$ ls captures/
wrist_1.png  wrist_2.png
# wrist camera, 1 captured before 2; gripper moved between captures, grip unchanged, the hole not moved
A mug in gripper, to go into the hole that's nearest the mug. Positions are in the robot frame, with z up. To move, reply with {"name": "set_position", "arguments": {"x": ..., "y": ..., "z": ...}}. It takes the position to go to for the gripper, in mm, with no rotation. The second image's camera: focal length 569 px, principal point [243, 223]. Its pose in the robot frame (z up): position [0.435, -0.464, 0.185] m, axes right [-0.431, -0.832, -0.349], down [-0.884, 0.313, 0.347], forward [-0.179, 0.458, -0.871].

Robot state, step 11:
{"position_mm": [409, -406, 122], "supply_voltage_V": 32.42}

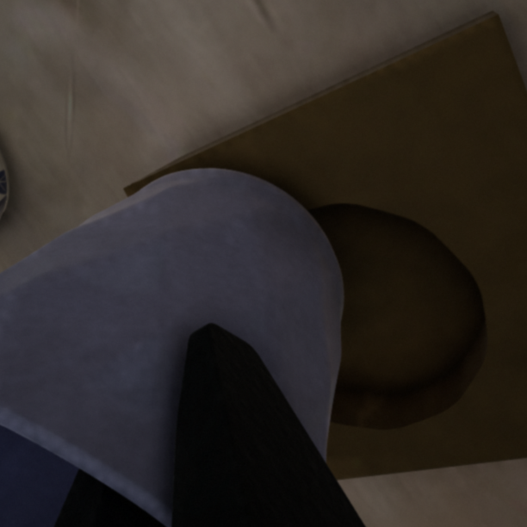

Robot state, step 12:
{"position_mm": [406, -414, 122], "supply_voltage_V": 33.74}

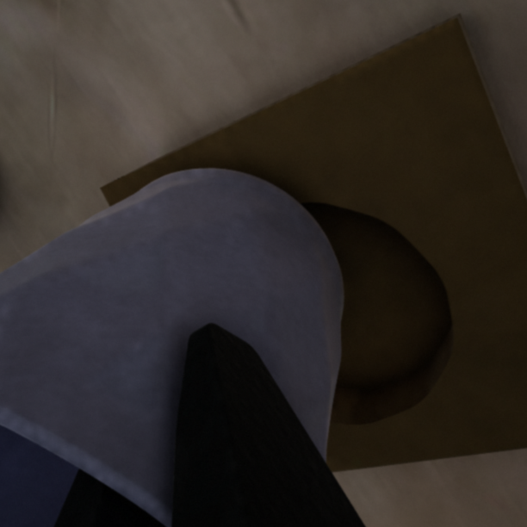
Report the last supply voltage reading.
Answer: 33.74 V

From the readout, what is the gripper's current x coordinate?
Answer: 406

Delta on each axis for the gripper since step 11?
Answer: [-3, -8, 0]

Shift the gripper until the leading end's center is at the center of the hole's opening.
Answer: {"name": "set_position", "arguments": {"x": 383, "y": -434, "z": 116}}
